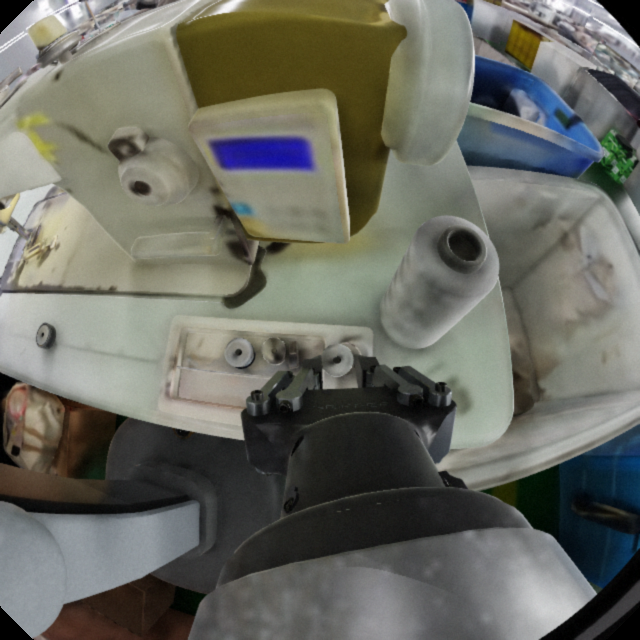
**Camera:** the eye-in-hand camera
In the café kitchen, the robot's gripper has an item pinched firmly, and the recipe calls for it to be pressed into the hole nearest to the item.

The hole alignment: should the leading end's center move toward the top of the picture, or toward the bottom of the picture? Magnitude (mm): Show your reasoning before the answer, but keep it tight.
Leading end at x=336, y=361, hole at x=345, y=358
Gap along the axis ≈ 1.9 mm
Pushed straight in, it lands at x=336, y=361
Its miss has a component of 3.0 px toward the bottom of the picture
Scale that way ≈ 1.19 px/mm
Offset = 3.0 / 1.19 = 2.5 mm
Answer: up, 2.5 mm
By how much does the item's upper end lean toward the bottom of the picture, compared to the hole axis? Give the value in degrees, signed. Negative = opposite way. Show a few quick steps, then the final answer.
Leading end at x=336, y=361
10 mm back along its center line: x=337, y=359
If it were straight, that would be at x=336, y=358
The difference has a component of 1.2 px toward the bottom of the picture
At about 1.25 px/mm, that's 1.2 / 1.25 = 1.0 mm
Its upper end leans asin(1.0 / 10) = 6° that way, so its leading end points toward the top of the picture
Answer: 6
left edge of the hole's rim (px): x=328, y=358
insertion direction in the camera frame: [0.02, 0.32, 0.95]
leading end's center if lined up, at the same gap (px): x=345, y=357
